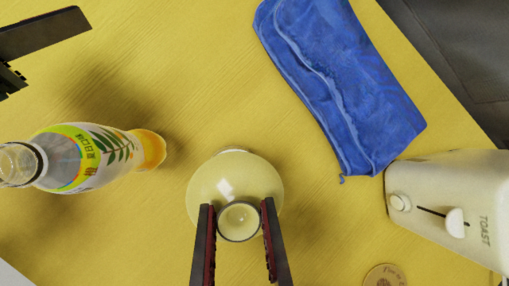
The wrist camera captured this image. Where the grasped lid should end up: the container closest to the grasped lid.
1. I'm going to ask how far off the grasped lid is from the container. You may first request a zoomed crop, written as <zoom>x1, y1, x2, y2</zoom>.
<zoom>120, 86, 320, 286</zoom>
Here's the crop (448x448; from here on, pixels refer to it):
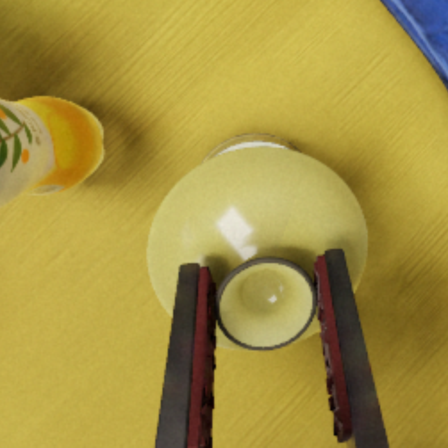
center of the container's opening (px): (257, 208)
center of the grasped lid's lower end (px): (261, 251)
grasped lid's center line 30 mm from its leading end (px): (266, 303)
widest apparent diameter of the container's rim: 133 px
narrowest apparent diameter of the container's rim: 128 px
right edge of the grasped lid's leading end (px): (366, 246)
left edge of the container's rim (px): (189, 210)
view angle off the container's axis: 12.3 deg
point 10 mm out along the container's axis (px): (257, 212)
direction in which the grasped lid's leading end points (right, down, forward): [-0.14, -0.17, 0.97]

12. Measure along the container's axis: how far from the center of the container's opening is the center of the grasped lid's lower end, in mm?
Hard to tell from nearly end-on: roughly 119 to 148 mm. A look from the side would help.
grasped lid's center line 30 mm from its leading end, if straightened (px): (263, 287)
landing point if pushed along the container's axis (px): (258, 188)

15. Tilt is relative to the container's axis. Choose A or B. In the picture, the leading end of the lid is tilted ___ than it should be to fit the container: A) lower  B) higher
B

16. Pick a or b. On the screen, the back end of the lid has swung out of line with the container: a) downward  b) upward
a

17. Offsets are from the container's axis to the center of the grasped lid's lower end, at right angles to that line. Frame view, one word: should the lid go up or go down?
down

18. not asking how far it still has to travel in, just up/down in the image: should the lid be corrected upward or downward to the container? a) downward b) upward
a
